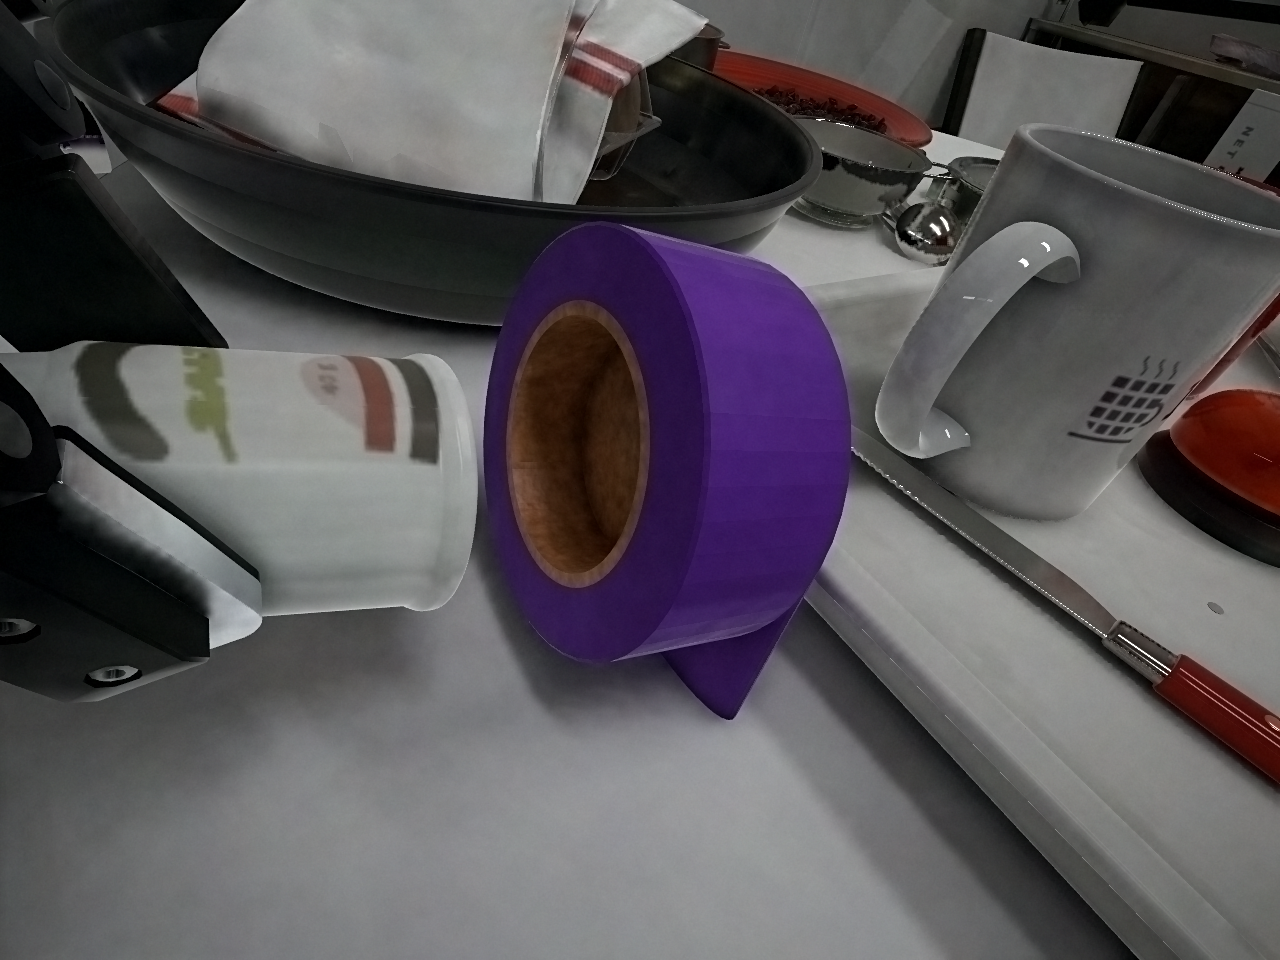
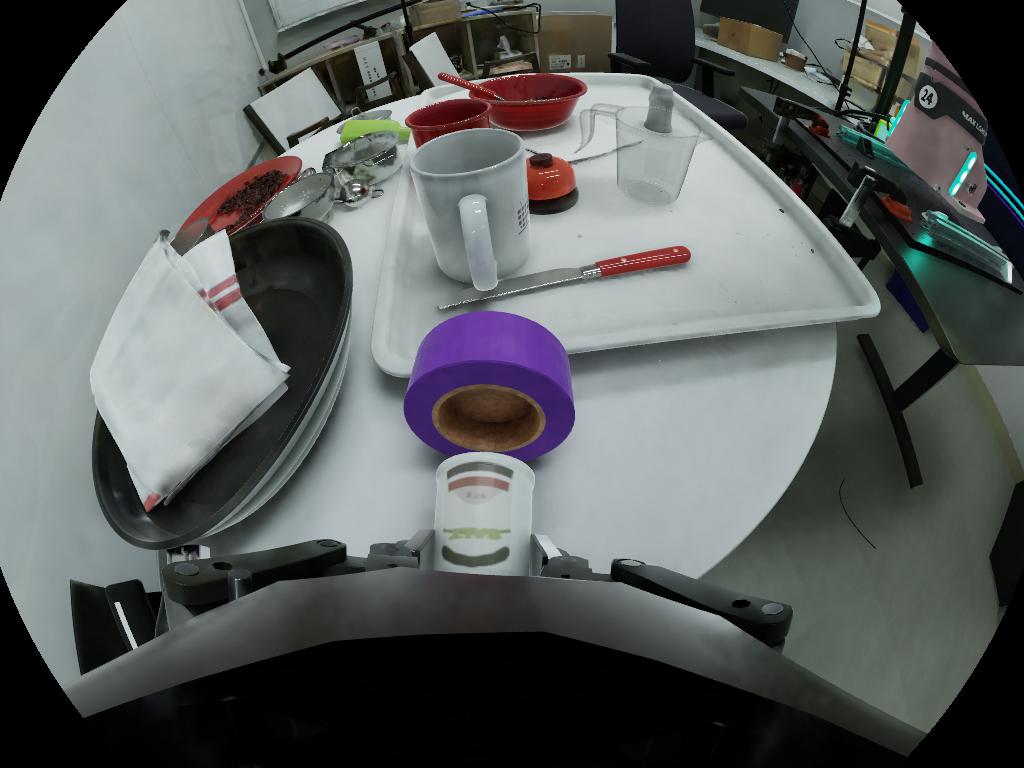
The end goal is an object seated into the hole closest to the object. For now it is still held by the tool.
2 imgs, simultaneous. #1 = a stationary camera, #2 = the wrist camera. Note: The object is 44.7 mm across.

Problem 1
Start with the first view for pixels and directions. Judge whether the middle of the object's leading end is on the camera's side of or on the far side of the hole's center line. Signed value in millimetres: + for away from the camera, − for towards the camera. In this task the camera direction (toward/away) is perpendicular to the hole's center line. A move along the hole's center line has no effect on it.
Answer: 7
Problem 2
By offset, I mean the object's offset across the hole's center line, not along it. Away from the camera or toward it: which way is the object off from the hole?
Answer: away
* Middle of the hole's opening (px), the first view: [565, 445]
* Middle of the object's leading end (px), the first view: [429, 482]
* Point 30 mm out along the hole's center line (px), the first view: [404, 441]
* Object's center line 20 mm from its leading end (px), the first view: [306, 483]
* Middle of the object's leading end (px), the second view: [485, 476]
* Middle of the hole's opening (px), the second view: [488, 422]
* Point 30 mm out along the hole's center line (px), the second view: [484, 479]
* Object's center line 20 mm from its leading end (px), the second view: [483, 517]
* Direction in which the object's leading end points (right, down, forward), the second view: [0.01, -0.73, 0.68]
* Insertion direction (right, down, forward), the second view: [0.02, -0.74, 0.67]
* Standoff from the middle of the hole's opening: 23 mm
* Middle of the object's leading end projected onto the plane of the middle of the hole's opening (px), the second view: [488, 434]
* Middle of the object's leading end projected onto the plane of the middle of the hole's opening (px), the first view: [547, 480]
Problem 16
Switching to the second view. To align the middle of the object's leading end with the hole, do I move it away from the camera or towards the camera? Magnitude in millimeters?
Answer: Towards, 10 mm
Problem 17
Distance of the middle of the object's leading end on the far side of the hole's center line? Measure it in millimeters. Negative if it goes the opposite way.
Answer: 10
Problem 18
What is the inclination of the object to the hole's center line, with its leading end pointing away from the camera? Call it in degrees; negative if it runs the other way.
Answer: 1
